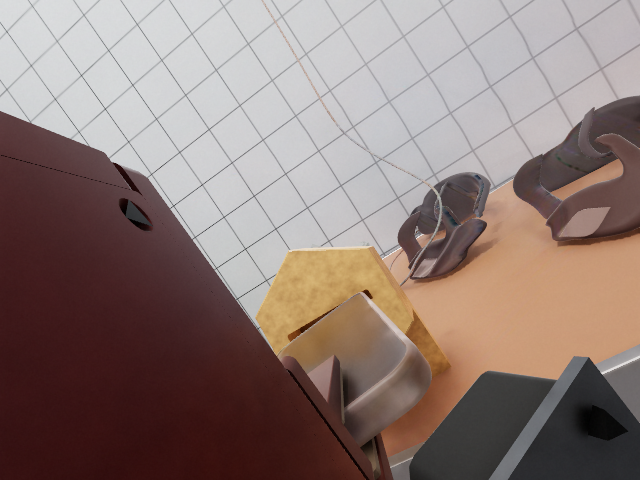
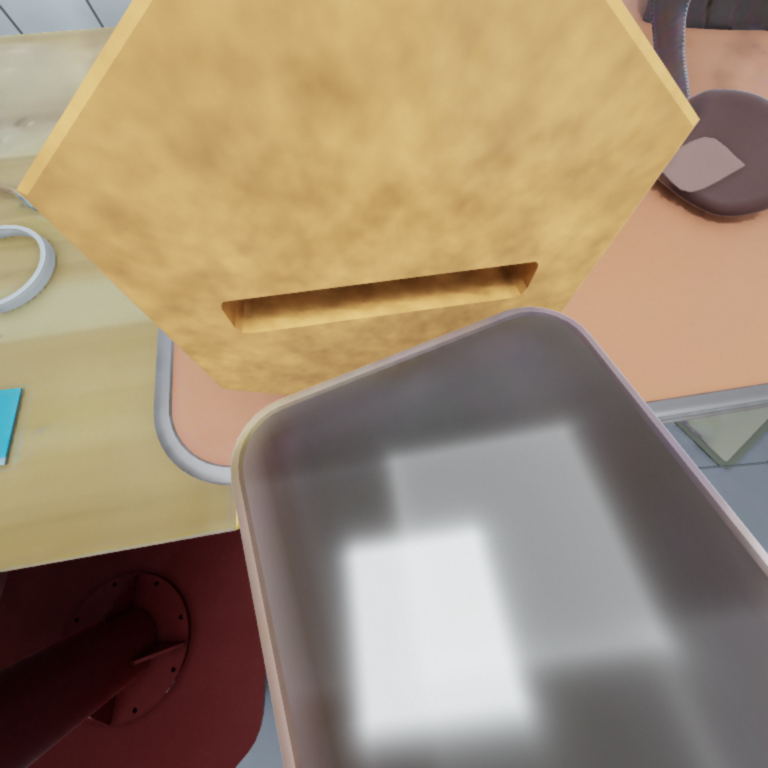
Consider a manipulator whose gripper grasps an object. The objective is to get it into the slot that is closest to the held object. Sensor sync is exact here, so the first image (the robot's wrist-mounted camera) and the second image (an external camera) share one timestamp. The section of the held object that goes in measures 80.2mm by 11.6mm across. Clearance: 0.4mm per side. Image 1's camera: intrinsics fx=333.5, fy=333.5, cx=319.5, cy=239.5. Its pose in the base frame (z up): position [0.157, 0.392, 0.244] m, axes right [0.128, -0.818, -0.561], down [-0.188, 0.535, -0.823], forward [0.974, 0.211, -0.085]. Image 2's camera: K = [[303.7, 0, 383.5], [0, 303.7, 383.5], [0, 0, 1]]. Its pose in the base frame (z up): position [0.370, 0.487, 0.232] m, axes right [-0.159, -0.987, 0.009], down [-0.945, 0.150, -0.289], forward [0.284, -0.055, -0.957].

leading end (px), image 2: (396, 361)
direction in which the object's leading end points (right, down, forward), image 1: [0.02, 0.04, 1.00]
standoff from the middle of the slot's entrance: 19.7 mm
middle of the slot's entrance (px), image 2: (384, 299)
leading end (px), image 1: (323, 325)
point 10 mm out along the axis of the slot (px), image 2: (391, 328)
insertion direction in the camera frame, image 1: [0.24, -0.01, 0.97]
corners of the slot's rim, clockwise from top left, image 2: (217, 302), (541, 261), (522, 296), (240, 334)
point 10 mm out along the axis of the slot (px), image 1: (326, 322)

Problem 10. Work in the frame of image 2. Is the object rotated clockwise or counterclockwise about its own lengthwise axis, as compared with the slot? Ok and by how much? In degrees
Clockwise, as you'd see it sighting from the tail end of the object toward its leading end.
5° counterclockwise
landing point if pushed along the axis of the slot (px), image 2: (383, 299)
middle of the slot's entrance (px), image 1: (329, 319)

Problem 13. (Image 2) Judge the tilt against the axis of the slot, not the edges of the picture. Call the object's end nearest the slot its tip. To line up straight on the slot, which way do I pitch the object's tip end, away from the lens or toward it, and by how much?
Away from the lens, 6°

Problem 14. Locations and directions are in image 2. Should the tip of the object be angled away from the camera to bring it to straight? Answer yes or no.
yes
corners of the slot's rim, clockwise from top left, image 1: (286, 335), (367, 288), (375, 301), (294, 348)
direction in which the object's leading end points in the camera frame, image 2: [-0.37, -0.85, 0.38]
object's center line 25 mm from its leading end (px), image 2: (443, 462)

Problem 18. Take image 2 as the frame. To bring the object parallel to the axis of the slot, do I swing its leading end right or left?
right

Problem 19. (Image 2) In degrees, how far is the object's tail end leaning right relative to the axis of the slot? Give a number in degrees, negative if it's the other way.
12
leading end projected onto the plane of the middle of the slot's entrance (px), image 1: (329, 319)

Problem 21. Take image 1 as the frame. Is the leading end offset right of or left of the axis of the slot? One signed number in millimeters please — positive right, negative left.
-0.4

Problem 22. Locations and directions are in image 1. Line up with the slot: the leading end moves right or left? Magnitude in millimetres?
0.4 mm right
